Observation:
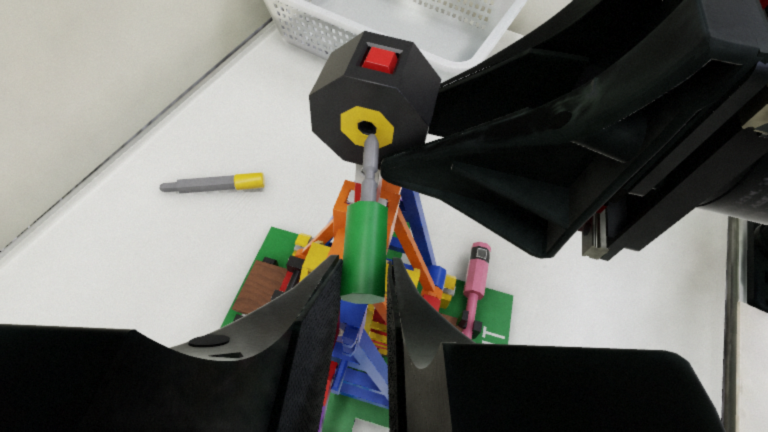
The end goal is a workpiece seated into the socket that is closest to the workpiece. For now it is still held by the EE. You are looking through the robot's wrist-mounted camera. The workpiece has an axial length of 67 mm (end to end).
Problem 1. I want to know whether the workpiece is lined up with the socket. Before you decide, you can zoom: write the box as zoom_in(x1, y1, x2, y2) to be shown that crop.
zoom_in(320, 110, 420, 210)
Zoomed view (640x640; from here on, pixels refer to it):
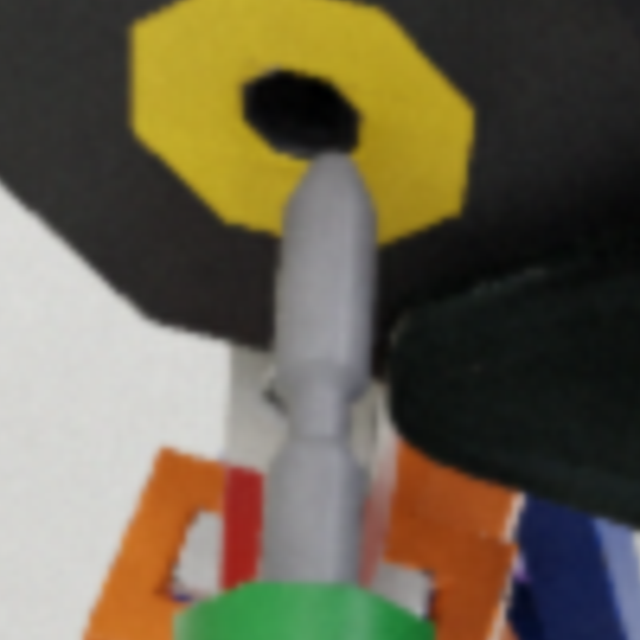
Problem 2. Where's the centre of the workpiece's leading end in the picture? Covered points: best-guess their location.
(333, 161)
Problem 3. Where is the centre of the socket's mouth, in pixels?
(300, 120)
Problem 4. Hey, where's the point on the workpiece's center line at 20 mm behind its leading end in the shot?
(317, 438)
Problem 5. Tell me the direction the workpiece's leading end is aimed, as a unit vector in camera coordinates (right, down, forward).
[0.04, -0.91, 0.41]
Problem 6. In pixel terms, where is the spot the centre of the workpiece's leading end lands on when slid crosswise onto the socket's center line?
(294, 135)
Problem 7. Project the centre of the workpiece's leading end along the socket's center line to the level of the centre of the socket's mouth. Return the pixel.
(339, 146)
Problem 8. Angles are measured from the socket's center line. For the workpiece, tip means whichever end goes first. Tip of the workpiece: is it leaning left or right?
Left.
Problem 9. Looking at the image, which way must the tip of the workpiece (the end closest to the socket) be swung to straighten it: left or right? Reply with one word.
right
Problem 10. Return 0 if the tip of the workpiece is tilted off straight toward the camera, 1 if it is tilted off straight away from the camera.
0
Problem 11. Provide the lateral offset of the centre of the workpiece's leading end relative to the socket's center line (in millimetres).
3.0 mm
